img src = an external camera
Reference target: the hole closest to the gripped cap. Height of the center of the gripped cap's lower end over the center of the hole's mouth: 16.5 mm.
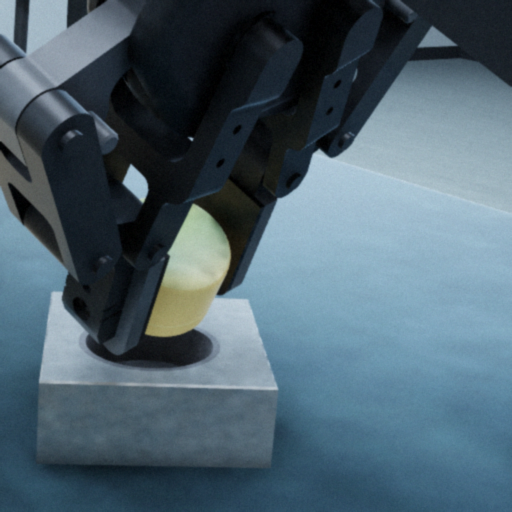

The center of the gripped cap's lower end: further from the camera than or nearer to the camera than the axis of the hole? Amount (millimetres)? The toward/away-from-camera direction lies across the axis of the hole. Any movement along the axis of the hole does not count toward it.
Nearer, 0.6 mm
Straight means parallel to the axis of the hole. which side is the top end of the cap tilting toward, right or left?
right
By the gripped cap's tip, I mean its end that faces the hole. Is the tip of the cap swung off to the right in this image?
No.
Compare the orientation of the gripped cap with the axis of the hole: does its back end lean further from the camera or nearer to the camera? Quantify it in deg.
Nearer, 34°
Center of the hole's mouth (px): (149, 342)
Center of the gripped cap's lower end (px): (153, 287)
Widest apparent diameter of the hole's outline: 128 px
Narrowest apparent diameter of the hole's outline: 48 px
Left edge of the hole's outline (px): (85, 339)
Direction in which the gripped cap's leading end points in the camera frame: [-0.34, 0.59, 0.73]
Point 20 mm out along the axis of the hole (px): (154, 274)
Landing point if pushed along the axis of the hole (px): (149, 343)
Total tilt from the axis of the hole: 36°
